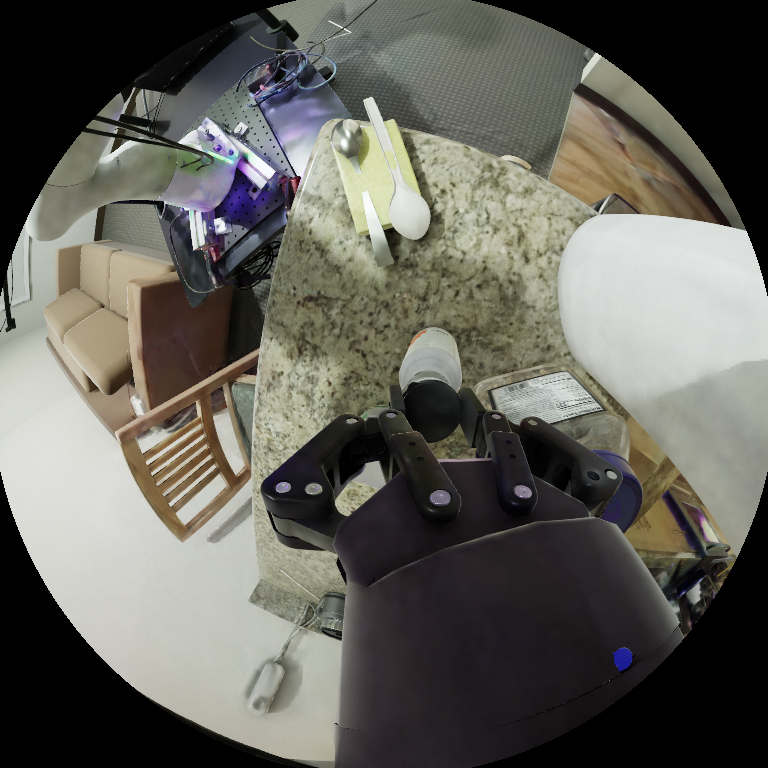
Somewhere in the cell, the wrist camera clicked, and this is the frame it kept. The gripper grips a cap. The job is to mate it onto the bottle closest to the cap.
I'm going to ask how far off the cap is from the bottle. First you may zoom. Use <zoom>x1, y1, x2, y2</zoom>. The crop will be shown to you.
<zoom>370, 350, 490, 470</zoom>
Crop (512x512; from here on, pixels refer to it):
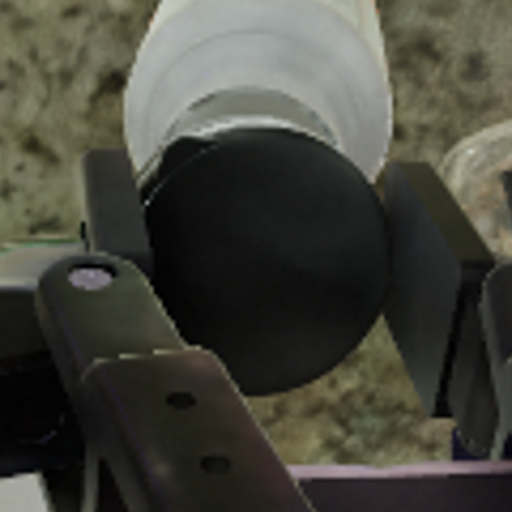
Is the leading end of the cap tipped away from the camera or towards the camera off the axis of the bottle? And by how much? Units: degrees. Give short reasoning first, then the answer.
Leading end at (244, 244)
10 mm back along its center line: (254, 261)
If it were straight, that would be at (240, 277)
The difference has a component of 16.2 px towards the camera
At about 6.0 px/mm, that's 16.2 / 6.0 = 2.7 mm
Its rear end leans asin(2.7 / 10) = 16° that way, so its leading end points away from the camera
Answer: 16° away
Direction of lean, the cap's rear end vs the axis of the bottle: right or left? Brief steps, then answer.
Leading end at (244, 244)
10 mm back along its center line: (254, 261)
If it were straight, that would be at (240, 277)
The difference has a component of 11.9 px right
At about 6.89 px/mm, that's 11.9 / 6.89 = 1.7 mm
Its rear end leans asin(1.7 / 10) = 10° that way, so its leading end points left
Answer: right
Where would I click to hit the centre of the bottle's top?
(249, 176)
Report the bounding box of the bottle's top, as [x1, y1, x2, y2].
[155, 86, 345, 259]
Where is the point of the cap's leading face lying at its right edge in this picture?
(370, 256)
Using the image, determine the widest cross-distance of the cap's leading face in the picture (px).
262
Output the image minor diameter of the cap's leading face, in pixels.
249
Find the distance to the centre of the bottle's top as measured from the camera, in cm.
19.3 cm
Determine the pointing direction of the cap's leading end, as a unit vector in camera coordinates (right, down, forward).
[0.01, -0.16, 0.99]
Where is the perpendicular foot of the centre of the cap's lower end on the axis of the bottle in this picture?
(242, 228)
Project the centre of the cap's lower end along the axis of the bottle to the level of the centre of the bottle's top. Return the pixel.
(251, 191)
